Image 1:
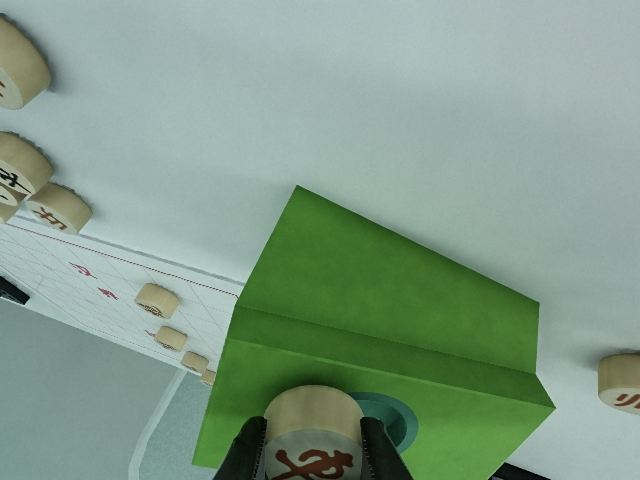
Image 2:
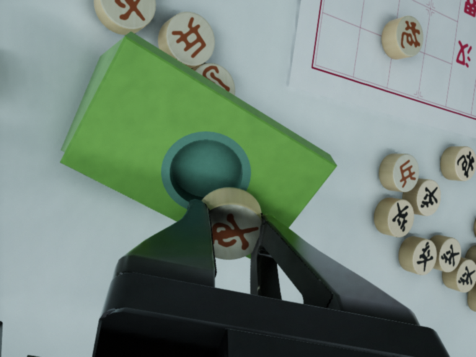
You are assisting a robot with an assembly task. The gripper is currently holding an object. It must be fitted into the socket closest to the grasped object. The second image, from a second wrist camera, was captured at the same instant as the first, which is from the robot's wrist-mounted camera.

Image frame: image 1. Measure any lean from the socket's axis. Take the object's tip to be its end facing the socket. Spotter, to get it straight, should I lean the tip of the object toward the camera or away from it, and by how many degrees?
Toward the camera, 5°
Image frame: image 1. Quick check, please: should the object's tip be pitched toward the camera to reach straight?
Yes
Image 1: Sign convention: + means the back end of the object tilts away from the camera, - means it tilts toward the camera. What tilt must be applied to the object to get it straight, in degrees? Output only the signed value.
+5
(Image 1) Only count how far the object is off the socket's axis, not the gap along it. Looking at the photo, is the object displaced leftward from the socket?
Yes
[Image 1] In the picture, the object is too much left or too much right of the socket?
Too much left
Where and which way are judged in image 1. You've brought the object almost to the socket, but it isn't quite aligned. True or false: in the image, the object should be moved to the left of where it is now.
False
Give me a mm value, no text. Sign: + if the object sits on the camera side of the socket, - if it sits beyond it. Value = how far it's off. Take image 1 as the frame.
13.0
